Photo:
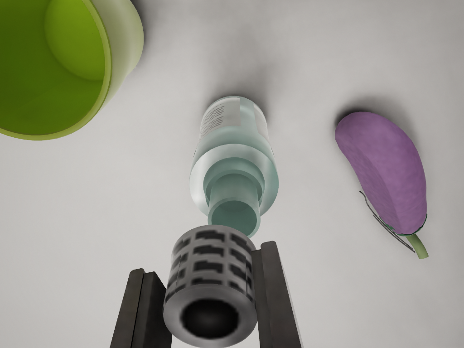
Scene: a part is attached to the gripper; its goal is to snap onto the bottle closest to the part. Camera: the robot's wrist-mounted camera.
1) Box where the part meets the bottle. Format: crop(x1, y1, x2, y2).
crop(100, 158, 290, 348)
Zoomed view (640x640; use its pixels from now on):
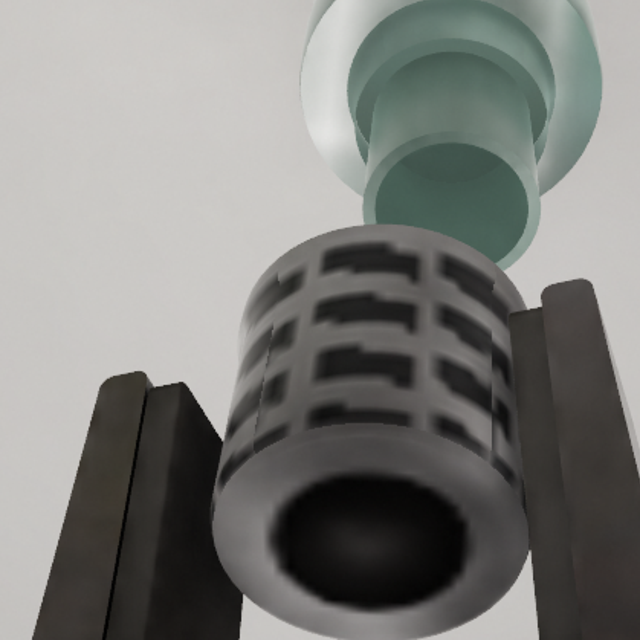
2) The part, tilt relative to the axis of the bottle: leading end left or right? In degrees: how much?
1° right
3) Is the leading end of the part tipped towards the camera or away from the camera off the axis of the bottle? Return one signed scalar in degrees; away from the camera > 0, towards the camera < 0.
-5
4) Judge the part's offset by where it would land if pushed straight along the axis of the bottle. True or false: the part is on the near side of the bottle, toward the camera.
True
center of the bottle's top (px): (451, 210)
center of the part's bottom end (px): (386, 342)
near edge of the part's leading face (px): (388, 223)
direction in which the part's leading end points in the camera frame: [0.02, -0.49, 0.87]
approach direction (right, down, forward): [0.00, -0.41, 0.91]
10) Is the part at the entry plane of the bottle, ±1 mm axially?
no
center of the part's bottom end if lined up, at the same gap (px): (452, 352)
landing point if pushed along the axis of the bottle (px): (396, 201)
